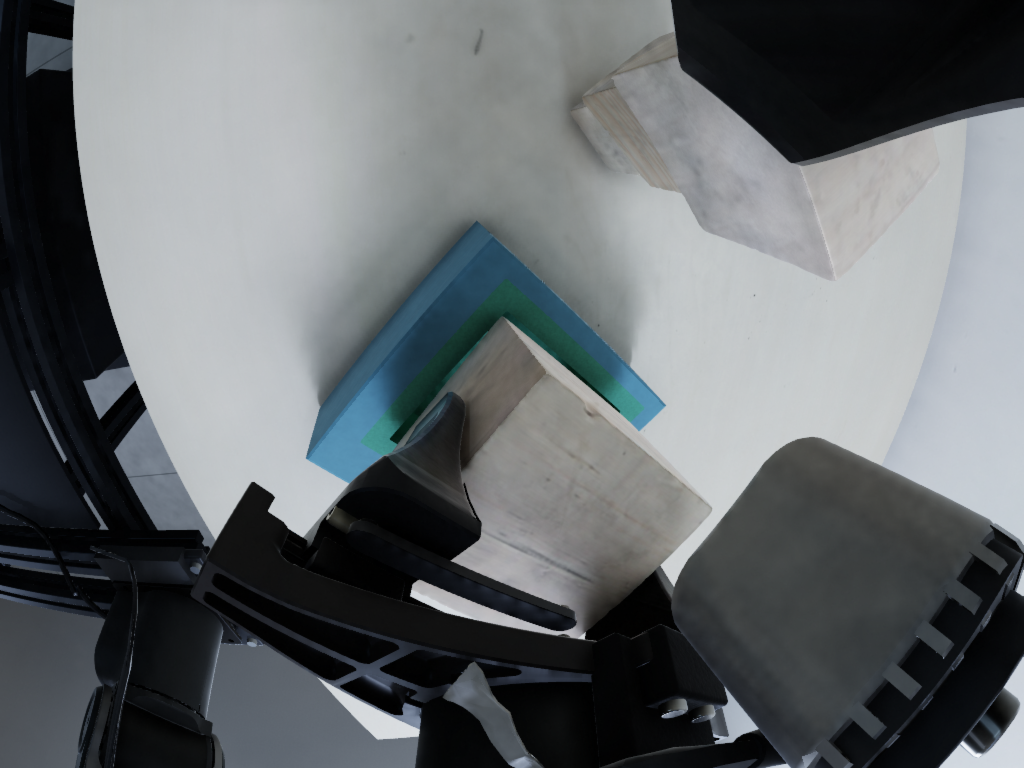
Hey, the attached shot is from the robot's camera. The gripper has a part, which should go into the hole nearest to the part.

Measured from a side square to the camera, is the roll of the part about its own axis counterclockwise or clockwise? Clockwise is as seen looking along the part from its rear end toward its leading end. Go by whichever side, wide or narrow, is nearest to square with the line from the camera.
Counterclockwise
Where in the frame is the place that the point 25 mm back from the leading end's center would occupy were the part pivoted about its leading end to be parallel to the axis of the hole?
(525, 470)
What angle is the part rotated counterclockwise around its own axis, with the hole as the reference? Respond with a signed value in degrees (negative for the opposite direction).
2
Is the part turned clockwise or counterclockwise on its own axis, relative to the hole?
Counterclockwise
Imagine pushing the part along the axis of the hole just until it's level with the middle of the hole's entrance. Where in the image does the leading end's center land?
(508, 424)
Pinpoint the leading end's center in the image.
(513, 436)
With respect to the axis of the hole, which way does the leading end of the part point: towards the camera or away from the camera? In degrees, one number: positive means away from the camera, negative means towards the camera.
10
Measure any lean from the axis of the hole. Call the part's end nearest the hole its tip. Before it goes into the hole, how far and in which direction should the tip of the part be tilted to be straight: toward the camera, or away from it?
10° toward the camera
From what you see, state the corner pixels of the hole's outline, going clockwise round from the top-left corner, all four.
(506, 310), (621, 411), (512, 510), (388, 439)
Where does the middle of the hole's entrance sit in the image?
(510, 425)
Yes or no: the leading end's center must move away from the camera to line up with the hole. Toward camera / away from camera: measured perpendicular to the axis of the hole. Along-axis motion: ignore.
Yes
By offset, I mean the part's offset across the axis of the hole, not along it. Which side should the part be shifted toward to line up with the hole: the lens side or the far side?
the far side
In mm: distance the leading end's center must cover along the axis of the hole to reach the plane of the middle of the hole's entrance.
10.0 mm
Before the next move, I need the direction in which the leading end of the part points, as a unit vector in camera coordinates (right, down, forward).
[-0.16, -0.32, 0.93]
